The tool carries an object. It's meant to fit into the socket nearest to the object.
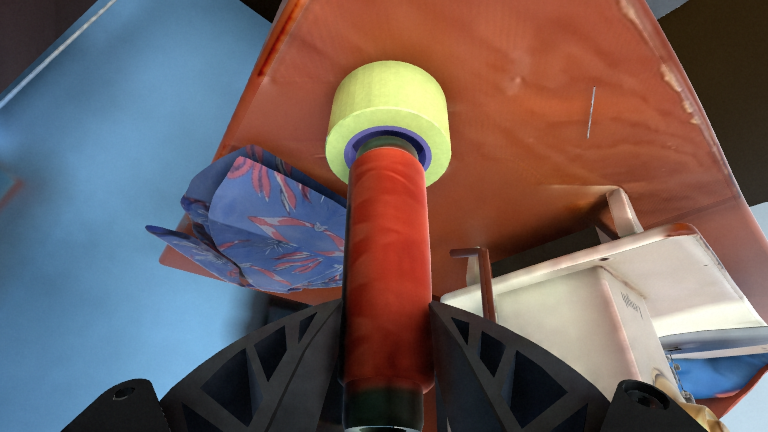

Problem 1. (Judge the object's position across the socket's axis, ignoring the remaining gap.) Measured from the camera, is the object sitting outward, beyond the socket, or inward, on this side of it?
Inward
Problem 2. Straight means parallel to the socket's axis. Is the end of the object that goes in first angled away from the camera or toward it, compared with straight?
away
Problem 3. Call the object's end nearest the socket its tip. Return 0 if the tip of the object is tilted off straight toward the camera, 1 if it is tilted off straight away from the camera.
1
